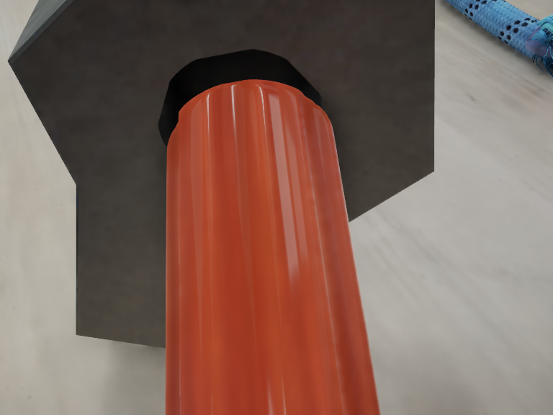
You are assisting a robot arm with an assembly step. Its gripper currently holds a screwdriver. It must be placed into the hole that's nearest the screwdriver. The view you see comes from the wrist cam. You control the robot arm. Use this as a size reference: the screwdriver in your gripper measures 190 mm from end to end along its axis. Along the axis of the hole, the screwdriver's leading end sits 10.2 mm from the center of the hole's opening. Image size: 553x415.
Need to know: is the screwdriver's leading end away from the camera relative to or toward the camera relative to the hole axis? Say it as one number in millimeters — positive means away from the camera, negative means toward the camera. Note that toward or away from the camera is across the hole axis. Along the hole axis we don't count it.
-7.4
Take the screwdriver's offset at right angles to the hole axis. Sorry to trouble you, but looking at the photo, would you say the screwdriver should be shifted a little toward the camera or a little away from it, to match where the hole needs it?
away
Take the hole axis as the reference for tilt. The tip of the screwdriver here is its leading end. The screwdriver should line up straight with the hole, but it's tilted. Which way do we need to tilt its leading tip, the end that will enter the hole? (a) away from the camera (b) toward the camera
a
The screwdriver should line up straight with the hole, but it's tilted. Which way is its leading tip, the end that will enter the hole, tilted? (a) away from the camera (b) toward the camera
b
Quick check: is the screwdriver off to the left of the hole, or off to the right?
It's off to the right.
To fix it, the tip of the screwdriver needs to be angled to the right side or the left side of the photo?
It needs to be angled to the right side.
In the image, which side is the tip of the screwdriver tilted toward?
Left
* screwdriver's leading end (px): [248, 122]
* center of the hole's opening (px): [242, 123]
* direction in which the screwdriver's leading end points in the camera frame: [-0.09, -0.86, 0.51]
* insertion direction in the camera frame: [-0.06, -0.69, 0.72]
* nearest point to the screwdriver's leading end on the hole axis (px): [243, 154]
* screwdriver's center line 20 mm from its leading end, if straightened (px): [251, 197]
